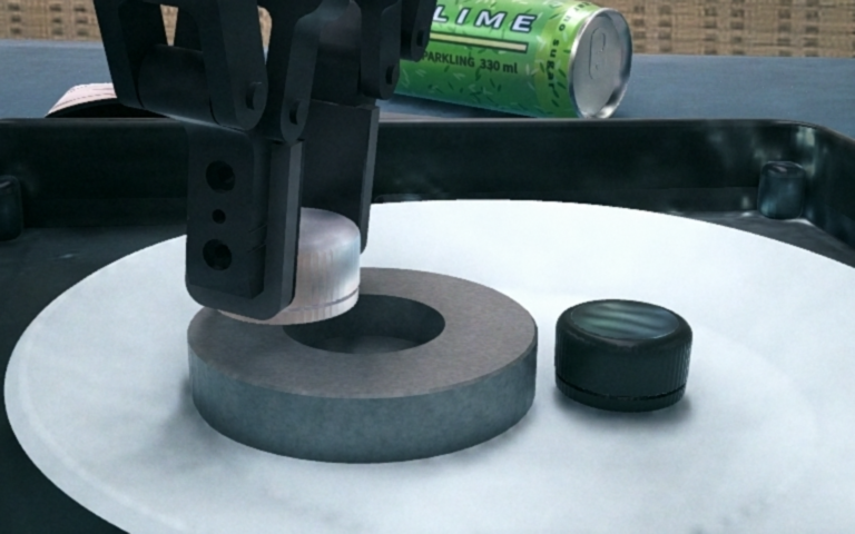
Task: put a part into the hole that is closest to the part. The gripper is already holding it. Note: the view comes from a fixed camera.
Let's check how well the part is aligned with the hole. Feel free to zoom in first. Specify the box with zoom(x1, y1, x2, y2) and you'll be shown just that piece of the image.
zoom(0, 4, 530, 534)
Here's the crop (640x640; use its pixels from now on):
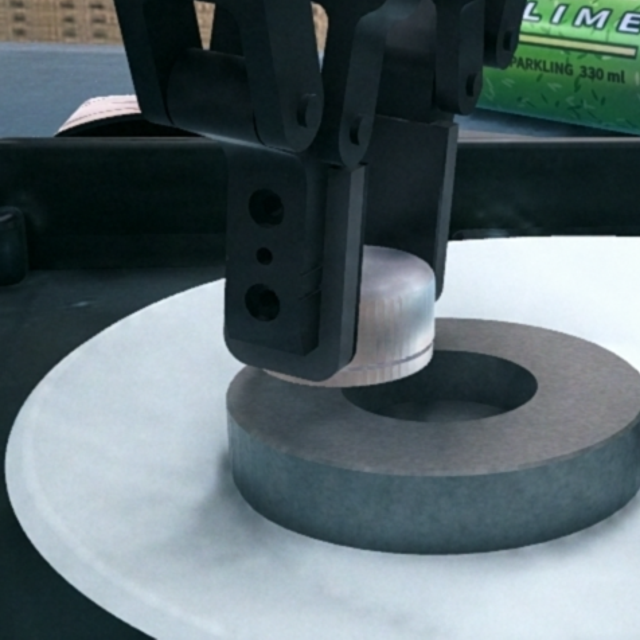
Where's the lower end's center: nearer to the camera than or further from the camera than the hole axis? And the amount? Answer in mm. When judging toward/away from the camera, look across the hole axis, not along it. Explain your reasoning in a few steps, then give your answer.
Lower end at (345, 355), hole at (439, 383)
Gap along the axis ≈ 2.9 mm
Pushed straight in, it lands at (345, 370)
Its miss has a component of 15.0 px further from the camera
Scale that way ≈ 1.97 px/mm
Offset = 15.0 / 1.97 = 7.6 mm
So: 7.6 mm further
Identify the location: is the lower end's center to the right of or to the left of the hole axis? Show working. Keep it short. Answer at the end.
Lower end at (345, 355), hole at (439, 383)
Gap along the axis ≈ 2.9 mm
Pushed straight in, it lands at (345, 370)
Its miss has a component of 93.9 px to the left
Scale that way ≈ 5.48 px/mm
Offset = 93.9 / 5.48 = 17.1 mm
So: Left
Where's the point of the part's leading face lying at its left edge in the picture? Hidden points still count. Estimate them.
(256, 357)
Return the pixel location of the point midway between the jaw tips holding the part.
(340, 298)
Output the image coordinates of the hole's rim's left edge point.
(340, 385)
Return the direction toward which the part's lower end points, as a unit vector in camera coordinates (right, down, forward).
[-0.01, 0.95, 0.32]
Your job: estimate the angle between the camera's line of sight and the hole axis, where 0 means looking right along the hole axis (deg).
69
